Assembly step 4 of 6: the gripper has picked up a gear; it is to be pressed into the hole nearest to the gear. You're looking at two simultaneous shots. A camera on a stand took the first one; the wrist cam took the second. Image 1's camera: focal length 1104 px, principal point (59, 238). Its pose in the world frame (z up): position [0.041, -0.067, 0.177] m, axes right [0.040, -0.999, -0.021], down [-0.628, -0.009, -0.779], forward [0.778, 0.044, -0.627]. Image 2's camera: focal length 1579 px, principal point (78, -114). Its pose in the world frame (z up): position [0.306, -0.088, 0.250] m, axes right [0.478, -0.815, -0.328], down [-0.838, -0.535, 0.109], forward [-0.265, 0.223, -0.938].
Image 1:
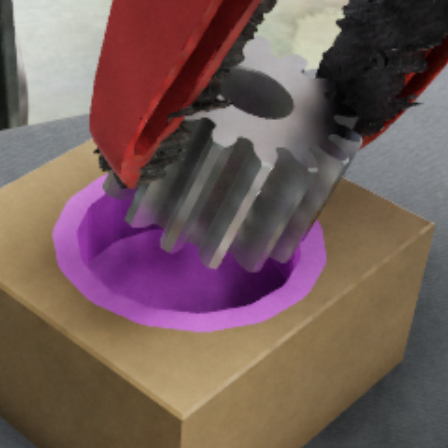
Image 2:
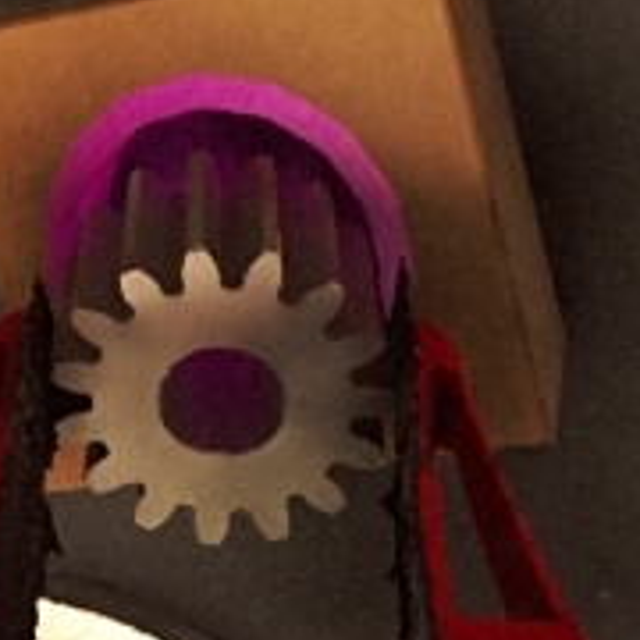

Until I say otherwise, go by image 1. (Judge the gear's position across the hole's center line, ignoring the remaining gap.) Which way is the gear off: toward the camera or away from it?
Away from the camera, 1 mm.

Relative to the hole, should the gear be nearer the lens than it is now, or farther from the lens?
Nearer

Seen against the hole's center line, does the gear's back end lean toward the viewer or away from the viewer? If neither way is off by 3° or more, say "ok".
ok

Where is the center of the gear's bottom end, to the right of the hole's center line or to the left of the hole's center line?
Right

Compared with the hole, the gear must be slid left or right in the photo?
Left

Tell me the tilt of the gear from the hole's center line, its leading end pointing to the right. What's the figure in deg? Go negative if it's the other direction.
-18

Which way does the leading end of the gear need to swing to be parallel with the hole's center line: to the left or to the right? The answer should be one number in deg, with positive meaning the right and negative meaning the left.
+18

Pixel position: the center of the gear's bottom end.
(201, 194)

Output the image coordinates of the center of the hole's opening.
(188, 237)

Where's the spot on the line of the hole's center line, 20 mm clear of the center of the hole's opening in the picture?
(193, 154)

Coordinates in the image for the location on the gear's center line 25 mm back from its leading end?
(253, 91)

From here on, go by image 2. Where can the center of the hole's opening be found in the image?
(222, 260)

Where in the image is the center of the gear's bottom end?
(220, 289)

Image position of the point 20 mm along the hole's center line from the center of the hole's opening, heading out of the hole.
(184, 311)

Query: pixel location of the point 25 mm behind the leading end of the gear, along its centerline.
(221, 402)

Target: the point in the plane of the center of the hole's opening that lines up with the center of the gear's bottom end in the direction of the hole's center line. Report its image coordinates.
(238, 264)

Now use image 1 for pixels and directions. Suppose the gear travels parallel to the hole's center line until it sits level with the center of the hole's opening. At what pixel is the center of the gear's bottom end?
(198, 234)
